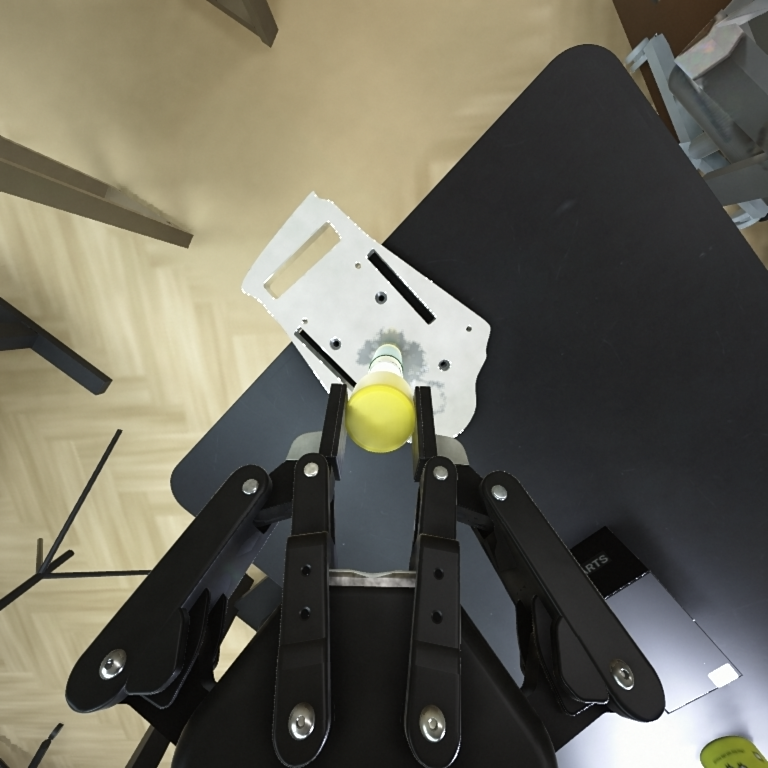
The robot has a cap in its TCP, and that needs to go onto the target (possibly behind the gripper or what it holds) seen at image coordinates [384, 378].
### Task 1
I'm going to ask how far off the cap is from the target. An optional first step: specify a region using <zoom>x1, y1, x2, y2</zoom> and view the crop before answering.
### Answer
<zoom>310, 320, 460, 470</zoom>
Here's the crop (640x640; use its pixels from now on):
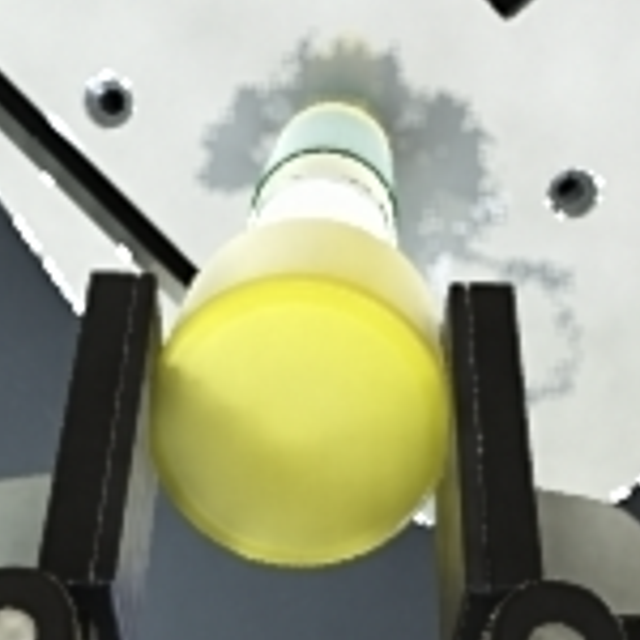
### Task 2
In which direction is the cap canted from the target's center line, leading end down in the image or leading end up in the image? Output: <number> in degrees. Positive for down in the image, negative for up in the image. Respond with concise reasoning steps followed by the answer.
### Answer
Leading end at [309, 342]
20 mm back along its center line: [301, 397]
If it were straight, that would be at [302, 396]
The difference has a component of 1.4 px down in the image
At about 9.04 px/mm, that's 1.4 / 9.04 = 0.2 mm
Its back end leans asin(0.2 / 20) = 1° that way, so its leading end points up in the image
Answer: -1
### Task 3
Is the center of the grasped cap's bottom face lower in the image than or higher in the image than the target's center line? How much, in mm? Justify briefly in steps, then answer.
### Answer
Leading end at [309, 342], target at [319, 248]
Gap along the axis ≈ 76.1 mm
Pushed straight on, it lands at [325, 221]
Its miss has a component of 27.0 px up in the image
Scale that way ≈ 5.53 px/mm
Offset = 27.0 / 5.53 = 4.9 mm
Answer: 4.9 mm higher
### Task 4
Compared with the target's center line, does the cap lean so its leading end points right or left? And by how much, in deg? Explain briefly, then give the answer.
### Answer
Leading end at [309, 342]
20 mm back along its center line: [301, 397]
If it were straight, that would be at [302, 396]
The difference has a component of 0.1 px left
At about 9.49 px/mm, that's 0.1 / 9.49 = 0.0 mm
Its back end leans asin(0.0 / 20) = 0° that way
Answer: 0 deg
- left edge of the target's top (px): [250, 248]
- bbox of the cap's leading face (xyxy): [180, 215, 438, 463]
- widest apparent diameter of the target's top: 138 px
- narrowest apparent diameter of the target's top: 133 px
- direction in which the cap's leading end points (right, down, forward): [0.03, -0.24, 0.97]
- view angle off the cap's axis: 17 deg
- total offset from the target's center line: 5.0 mm
